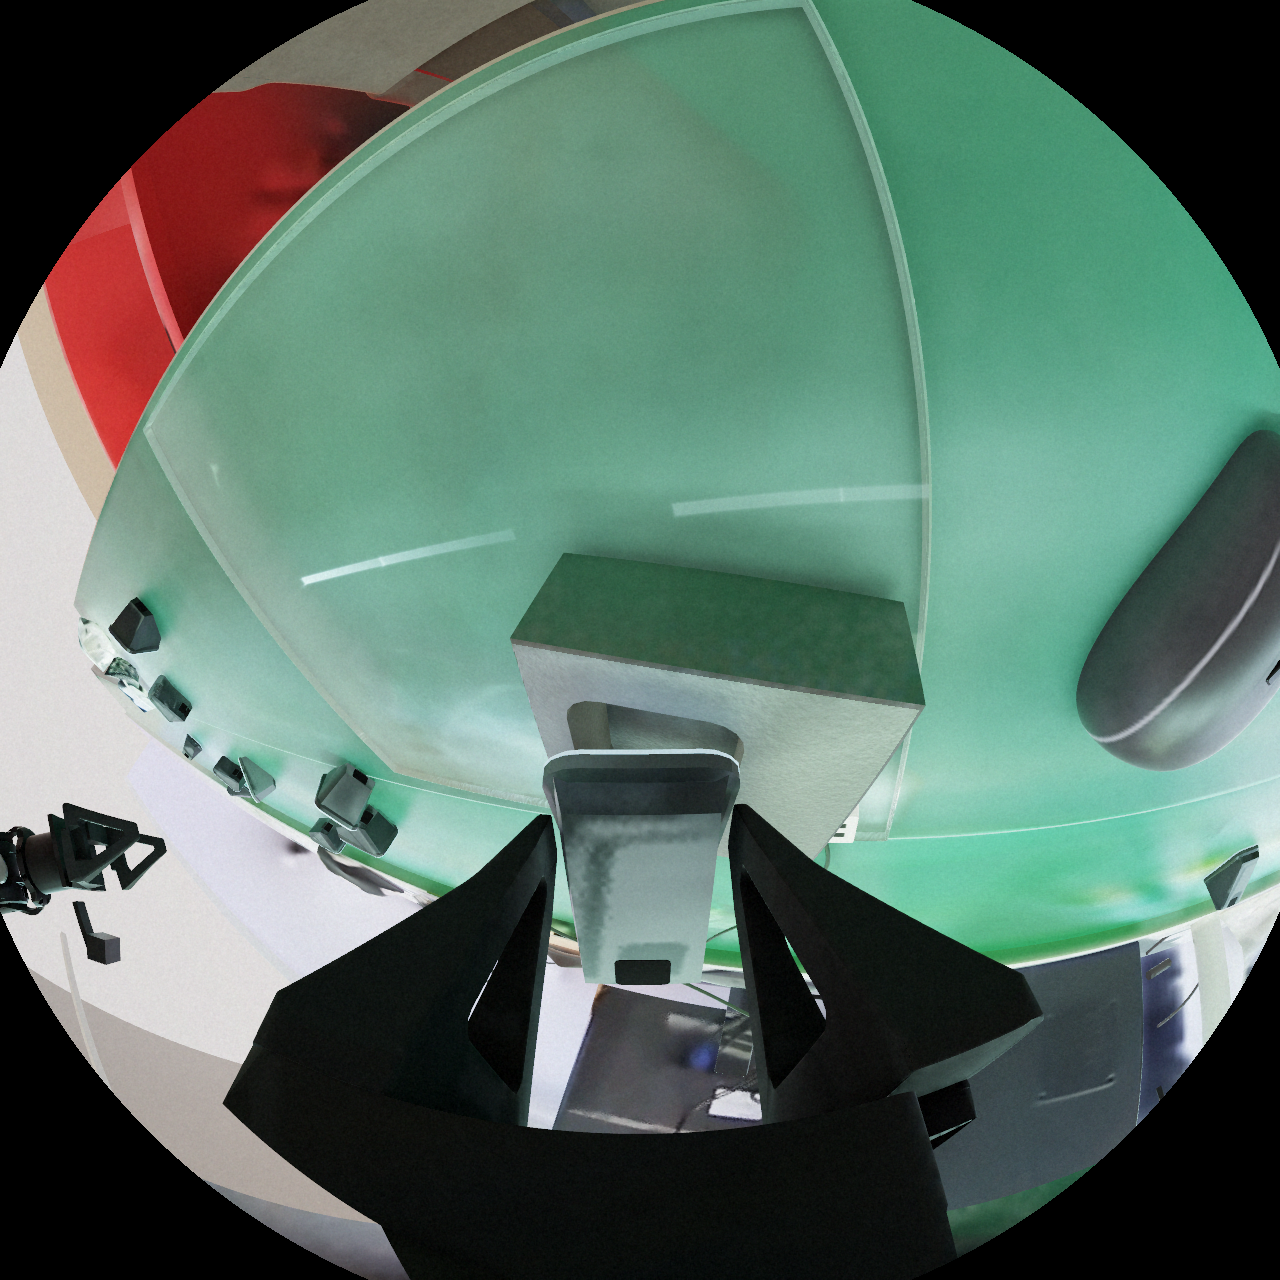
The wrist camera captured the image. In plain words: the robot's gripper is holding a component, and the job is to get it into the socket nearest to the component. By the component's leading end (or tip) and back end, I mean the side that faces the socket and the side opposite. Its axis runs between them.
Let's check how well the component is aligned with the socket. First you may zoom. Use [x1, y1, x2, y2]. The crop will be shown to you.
[440, 600, 900, 1060]
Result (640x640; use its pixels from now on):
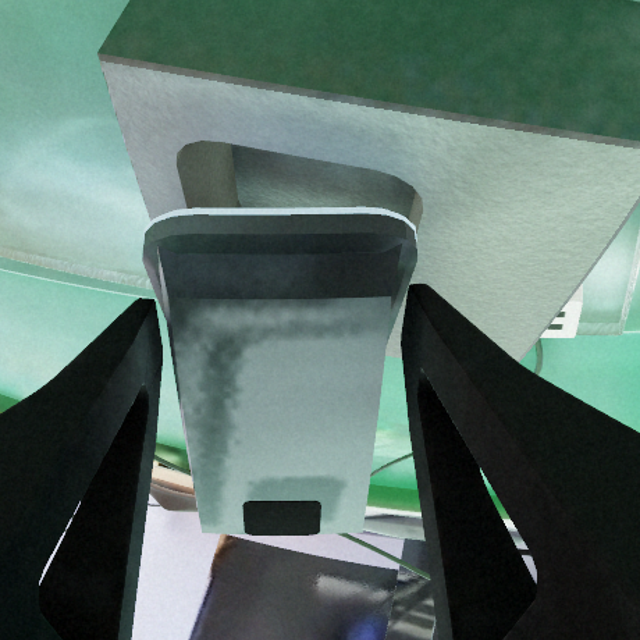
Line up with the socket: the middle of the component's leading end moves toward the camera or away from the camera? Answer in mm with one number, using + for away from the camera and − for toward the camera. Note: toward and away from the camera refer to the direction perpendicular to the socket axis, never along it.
+3.3
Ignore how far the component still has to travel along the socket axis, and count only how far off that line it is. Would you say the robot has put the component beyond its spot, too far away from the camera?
No
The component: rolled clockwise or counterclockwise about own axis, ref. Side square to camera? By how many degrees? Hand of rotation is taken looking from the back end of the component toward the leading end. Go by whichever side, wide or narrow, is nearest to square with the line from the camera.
0°
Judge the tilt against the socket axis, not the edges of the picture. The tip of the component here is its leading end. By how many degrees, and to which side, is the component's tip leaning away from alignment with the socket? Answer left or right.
14 degrees, left
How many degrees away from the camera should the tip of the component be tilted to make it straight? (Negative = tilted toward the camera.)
-2°
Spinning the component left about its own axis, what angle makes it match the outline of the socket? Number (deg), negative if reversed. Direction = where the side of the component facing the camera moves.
+1
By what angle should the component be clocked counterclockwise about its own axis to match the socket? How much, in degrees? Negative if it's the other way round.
+1
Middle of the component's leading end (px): (280, 298)
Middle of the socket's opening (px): (296, 257)
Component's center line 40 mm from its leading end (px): (281, 502)
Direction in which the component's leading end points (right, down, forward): [0.00, -0.71, 0.71]
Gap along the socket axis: 11.4 mm
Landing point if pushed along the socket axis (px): (294, 249)
